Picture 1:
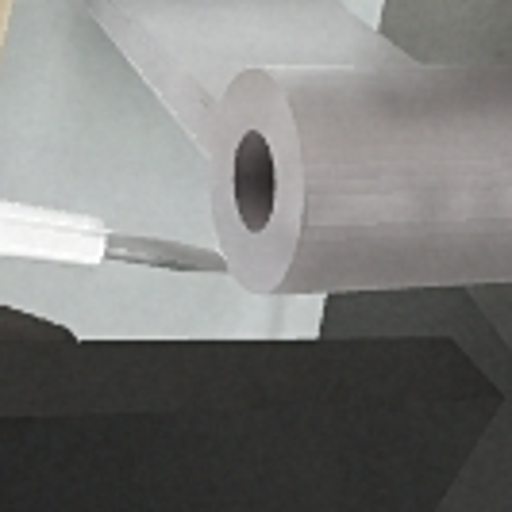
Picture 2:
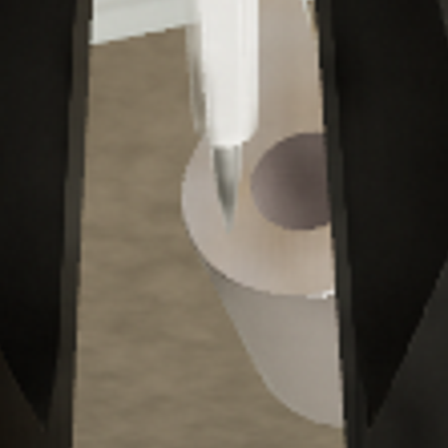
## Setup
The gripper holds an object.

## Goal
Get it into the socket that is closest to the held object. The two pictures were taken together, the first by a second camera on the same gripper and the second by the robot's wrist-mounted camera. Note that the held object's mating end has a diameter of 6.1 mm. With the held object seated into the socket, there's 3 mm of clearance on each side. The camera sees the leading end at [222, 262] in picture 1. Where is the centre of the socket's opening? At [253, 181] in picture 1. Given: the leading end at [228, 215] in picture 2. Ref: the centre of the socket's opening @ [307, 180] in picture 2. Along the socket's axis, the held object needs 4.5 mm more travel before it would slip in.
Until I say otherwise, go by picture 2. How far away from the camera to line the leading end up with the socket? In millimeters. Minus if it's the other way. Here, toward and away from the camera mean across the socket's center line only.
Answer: +3.2

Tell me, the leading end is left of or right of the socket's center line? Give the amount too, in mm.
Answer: Left, 8.8 mm

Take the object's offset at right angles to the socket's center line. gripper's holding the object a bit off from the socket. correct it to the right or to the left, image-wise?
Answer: to the right

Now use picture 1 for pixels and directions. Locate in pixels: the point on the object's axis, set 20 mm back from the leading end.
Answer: [67, 239]

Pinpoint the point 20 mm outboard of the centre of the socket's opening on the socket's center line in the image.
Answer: [92, 186]

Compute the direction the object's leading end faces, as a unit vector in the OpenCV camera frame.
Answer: [0.86, 0.13, 0.49]

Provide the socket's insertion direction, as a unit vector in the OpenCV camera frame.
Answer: [0.92, -0.04, 0.40]

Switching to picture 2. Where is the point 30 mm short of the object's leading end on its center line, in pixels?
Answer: [221, 31]

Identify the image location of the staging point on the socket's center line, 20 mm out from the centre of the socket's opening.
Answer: [267, 71]

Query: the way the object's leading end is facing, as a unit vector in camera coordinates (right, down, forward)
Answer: [0.03, 0.66, 0.75]

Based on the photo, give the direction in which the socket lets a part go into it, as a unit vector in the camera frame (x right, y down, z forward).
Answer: [0.24, 0.64, 0.73]

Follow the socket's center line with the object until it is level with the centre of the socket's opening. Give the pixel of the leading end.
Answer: [238, 236]

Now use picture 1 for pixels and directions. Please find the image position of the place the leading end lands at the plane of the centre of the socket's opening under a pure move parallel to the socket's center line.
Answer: [257, 260]
